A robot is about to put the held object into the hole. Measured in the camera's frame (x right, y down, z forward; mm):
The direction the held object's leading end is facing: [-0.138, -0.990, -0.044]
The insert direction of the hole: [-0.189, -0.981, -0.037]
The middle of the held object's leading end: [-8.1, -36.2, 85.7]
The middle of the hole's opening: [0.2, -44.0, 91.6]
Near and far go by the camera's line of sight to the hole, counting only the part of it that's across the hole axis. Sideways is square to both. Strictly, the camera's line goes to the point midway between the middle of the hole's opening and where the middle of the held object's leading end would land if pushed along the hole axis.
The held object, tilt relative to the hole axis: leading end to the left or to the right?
right
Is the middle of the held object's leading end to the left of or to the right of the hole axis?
left
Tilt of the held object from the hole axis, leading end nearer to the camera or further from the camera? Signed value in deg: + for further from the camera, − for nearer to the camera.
0
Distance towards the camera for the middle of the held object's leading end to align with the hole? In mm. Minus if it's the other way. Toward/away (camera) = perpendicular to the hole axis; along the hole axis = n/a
-7
